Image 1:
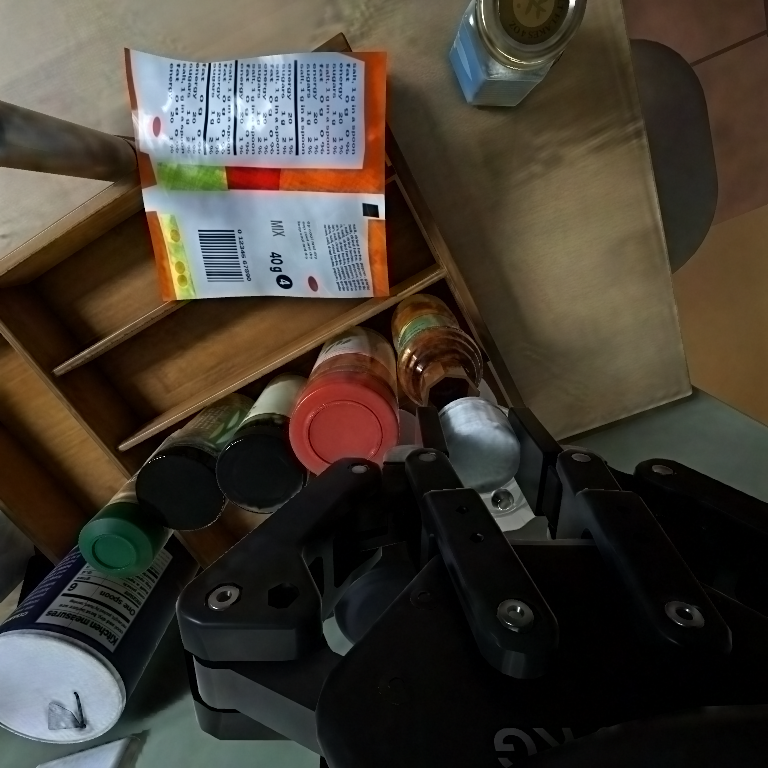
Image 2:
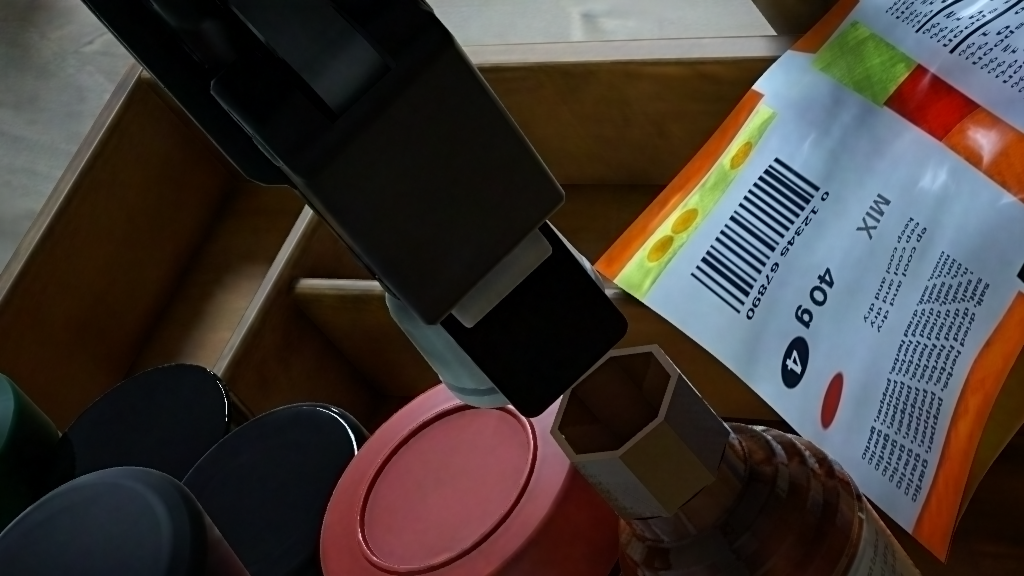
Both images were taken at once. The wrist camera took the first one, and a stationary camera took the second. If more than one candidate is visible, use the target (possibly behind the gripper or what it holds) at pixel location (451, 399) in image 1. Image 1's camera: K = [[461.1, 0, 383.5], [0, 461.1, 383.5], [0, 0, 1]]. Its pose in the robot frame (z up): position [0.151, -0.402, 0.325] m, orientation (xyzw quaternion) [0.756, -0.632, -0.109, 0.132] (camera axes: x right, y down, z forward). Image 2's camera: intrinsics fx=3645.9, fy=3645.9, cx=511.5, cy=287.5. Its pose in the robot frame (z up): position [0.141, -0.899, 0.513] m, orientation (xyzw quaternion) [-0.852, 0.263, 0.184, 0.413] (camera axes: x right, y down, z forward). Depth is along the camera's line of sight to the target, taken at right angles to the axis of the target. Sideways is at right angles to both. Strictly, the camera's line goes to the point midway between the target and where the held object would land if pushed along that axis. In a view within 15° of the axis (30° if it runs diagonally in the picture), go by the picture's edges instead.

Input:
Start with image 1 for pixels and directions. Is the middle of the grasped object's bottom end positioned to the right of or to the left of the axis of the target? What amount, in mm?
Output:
1.8 mm right
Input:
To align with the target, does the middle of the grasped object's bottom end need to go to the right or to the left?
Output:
Left
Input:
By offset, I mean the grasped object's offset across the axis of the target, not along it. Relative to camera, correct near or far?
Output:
Near
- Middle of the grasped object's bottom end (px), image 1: (470, 433)
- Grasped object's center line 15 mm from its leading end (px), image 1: (477, 452)
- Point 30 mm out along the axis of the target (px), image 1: (463, 430)
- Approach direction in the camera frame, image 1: [0.00, -0.34, 0.94]
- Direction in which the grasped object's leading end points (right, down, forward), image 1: [0.00, -0.33, 0.95]
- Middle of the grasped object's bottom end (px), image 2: (525, 333)
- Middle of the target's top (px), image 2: (614, 402)
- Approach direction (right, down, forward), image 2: [0.53, 0.61, 0.59]
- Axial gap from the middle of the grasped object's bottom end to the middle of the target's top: 25.0 mm
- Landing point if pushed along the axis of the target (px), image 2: (608, 426)
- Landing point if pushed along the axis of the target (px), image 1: (459, 407)
